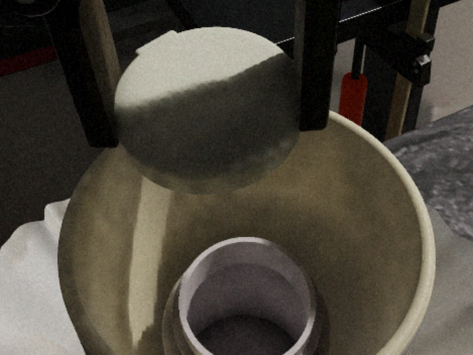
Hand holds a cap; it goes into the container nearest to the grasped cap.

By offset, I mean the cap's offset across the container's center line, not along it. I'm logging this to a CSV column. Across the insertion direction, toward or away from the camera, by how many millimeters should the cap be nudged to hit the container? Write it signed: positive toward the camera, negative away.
17.5
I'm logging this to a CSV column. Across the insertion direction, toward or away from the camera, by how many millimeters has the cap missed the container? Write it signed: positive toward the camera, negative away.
-17.5
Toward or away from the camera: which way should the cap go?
Toward the camera
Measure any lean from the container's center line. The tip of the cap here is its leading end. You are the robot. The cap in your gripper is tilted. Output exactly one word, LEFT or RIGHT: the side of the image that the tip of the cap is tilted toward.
RIGHT
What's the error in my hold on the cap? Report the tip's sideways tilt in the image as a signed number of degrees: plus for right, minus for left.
3°
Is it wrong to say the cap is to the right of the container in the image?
Yes
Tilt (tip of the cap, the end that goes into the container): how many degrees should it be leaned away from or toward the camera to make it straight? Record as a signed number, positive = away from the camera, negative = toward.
-7°
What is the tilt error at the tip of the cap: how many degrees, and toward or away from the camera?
7° away from the camera
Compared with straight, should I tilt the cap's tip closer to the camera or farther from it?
Closer to the camera.
